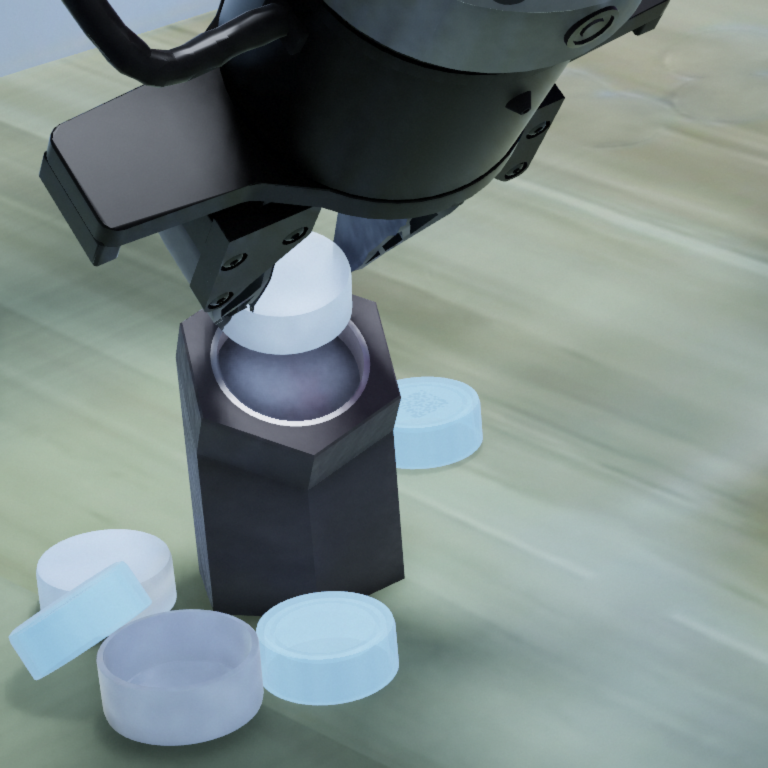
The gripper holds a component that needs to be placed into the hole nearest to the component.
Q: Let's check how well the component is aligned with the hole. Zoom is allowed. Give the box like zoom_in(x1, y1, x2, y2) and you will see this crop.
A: zoom_in(190, 110, 520, 440)
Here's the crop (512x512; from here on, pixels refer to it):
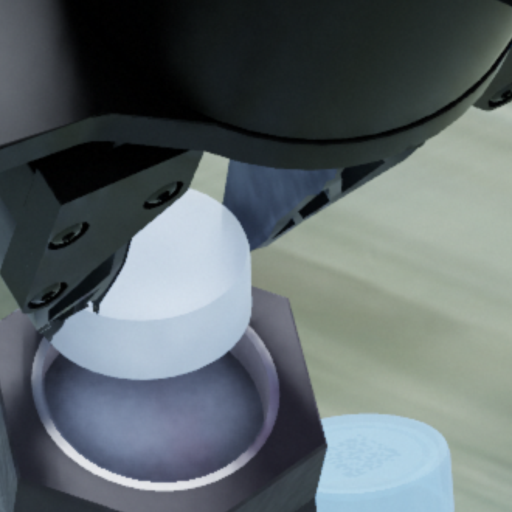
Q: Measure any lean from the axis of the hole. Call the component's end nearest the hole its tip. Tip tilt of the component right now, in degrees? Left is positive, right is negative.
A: -9°
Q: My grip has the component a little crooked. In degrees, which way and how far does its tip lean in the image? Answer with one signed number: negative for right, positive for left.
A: -9°
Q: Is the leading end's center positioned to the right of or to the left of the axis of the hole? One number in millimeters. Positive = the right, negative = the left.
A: -3.7
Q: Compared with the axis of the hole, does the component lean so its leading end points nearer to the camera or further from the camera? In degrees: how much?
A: 11° nearer
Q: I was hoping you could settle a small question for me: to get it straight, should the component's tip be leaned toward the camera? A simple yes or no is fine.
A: No
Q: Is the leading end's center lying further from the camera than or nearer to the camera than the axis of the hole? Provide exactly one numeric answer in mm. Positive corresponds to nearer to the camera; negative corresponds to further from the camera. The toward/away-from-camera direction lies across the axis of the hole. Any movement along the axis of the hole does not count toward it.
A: -10.2
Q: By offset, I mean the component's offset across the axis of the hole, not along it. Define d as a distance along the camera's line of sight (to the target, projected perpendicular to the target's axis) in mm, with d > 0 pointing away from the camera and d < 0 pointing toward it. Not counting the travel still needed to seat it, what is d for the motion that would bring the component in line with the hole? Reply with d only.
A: -10.2
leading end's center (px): [145, 308]
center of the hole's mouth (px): [155, 386]
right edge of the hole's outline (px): [269, 406]
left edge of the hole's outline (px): [42, 365]
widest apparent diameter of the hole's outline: 230 px
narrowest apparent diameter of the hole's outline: 187 px
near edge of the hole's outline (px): [139, 480]
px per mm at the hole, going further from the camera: 5.4
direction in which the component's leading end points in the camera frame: [0.00, 0.72, 0.69]
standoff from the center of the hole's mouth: 5.1 mm
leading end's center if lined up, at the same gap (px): [159, 367]
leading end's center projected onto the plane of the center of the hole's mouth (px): [142, 327]
